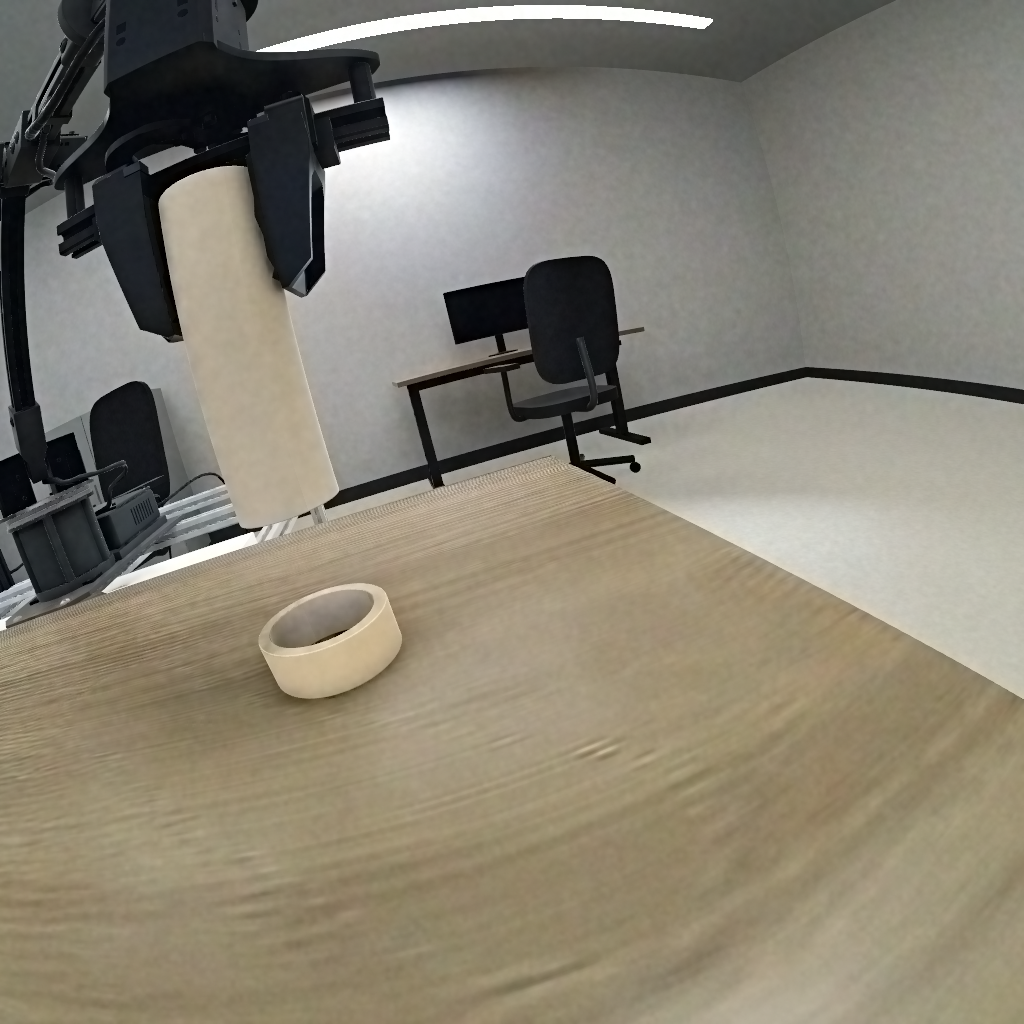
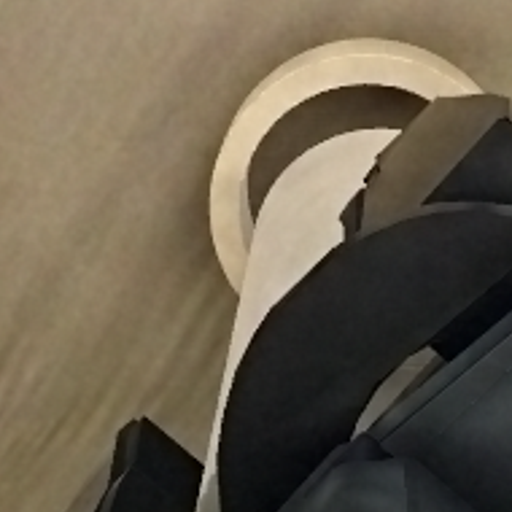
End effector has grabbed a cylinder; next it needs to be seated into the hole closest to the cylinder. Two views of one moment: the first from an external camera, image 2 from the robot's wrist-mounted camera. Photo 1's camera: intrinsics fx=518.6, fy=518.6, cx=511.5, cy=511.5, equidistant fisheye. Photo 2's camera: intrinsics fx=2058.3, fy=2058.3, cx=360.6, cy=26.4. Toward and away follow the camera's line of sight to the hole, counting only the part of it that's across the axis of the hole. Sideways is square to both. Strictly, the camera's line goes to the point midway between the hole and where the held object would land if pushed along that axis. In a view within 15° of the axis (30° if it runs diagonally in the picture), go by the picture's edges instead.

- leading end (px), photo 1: (289, 507)
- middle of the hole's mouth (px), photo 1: (320, 615)
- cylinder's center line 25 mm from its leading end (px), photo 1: (261, 418)
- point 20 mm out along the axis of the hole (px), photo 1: (296, 553)
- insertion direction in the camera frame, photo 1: [0.22, 0.92, 0.31]
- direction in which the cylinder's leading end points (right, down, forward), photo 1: [0.22, 0.92, 0.33]
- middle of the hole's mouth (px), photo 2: (366, 209)
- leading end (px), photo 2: (380, 254)
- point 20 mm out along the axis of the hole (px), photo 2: (364, 245)
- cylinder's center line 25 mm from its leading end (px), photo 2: (382, 313)
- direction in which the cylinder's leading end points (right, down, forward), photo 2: [0.00, -0.13, 0.99]
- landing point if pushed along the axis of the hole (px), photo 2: (380, 193)
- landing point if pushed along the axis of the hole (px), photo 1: (329, 613)
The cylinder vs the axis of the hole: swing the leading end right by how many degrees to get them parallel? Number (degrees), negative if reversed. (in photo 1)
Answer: 0
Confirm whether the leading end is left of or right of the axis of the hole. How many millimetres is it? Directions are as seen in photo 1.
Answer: 3 mm right
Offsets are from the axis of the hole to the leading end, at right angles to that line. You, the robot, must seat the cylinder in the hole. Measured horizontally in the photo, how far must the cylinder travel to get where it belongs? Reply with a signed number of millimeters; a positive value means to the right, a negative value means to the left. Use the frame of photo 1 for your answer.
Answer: -3 mm
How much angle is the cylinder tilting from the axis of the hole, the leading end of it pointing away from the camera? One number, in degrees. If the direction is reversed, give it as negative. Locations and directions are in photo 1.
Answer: 1
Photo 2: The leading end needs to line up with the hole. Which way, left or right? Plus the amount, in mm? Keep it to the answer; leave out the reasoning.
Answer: 2 mm left
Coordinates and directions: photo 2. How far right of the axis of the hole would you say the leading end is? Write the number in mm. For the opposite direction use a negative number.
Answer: 2
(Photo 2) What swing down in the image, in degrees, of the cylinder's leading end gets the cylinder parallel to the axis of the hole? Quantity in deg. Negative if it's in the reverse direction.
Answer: 0
